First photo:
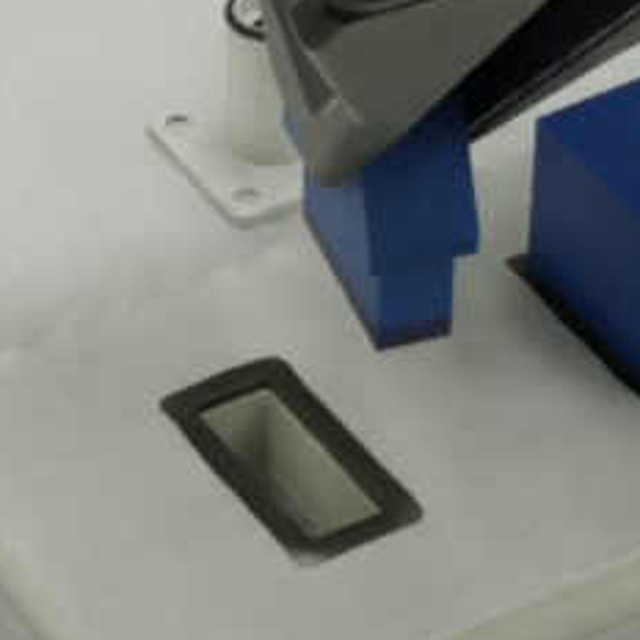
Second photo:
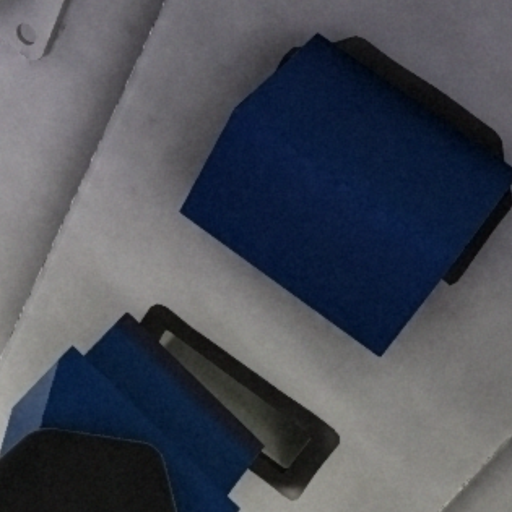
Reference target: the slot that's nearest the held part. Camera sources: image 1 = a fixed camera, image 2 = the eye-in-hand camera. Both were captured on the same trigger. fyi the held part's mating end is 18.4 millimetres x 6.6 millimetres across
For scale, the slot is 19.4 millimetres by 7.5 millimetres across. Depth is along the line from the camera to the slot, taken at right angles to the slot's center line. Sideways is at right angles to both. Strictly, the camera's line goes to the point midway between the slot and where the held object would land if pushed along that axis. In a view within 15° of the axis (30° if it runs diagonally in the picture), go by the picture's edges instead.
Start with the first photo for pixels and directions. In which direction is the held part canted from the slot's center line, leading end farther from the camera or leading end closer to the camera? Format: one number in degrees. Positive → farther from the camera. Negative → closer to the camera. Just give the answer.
0
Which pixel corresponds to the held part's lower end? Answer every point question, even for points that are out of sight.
[375, 275]
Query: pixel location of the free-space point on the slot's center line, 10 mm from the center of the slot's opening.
[289, 368]
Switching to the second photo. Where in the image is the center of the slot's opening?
[224, 402]
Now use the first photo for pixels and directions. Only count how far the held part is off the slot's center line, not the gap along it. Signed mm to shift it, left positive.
7.2 mm
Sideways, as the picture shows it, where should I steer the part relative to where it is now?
Further left
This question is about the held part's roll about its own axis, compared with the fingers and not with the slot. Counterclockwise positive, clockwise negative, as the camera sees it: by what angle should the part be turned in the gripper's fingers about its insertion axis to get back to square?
6°
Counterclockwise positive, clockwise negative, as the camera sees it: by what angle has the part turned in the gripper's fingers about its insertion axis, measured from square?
-6°
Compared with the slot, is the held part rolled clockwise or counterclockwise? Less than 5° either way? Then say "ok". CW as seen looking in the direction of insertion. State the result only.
Clockwise
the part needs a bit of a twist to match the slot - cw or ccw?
ccw
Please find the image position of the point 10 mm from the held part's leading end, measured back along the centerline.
[378, 183]
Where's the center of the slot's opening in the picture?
[289, 458]
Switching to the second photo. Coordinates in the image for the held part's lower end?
[178, 394]
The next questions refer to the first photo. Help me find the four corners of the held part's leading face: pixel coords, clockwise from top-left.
[302, 217], [374, 202], [451, 335], [377, 351]
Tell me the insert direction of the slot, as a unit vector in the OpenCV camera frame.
[0.02, 0.78, 0.62]
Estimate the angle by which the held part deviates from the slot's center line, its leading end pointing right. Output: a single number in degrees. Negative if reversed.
-1
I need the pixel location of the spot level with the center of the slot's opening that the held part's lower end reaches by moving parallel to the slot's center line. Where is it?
[374, 395]
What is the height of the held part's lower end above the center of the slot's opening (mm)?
13.3
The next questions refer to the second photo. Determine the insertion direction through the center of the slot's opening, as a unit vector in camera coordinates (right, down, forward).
[0.52, -0.55, 0.66]
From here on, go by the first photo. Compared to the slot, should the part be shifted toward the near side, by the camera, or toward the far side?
Toward the near side, 8.1 mm.
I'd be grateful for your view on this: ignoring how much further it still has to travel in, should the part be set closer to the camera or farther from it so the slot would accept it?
closer
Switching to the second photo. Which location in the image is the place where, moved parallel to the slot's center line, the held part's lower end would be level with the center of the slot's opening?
[239, 324]
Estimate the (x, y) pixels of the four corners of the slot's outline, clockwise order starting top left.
[164, 327], [313, 436], [283, 475], [140, 369]
